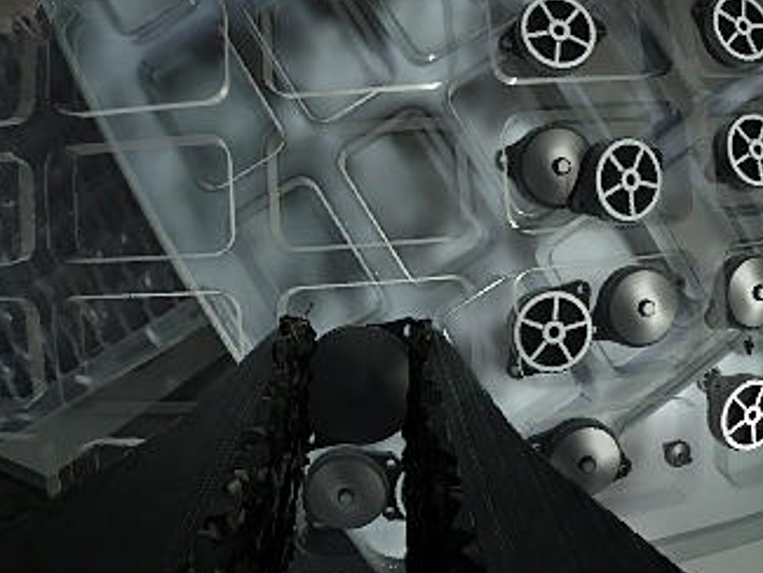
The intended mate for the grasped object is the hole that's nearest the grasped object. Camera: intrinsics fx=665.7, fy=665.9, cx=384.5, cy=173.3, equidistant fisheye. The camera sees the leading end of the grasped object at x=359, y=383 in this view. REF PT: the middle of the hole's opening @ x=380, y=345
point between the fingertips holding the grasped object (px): x=360, y=353
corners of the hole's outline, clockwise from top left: x=272, y=287, x=478, y=272, x=486, y=398, x=283, y=413
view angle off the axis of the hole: 8.4°
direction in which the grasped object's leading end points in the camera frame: [-0.04, 0.26, 0.97]
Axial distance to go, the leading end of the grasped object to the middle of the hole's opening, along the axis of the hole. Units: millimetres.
Unclear from nearly end-on: about 25 to 40 mm. A side view would settle it.
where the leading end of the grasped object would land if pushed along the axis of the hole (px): x=360, y=353
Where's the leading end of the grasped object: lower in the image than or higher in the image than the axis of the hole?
lower
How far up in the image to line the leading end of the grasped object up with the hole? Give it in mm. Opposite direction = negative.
1.7
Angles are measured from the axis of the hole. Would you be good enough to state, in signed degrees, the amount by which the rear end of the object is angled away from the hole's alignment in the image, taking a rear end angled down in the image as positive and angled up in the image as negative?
-8.5°
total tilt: 8.5°
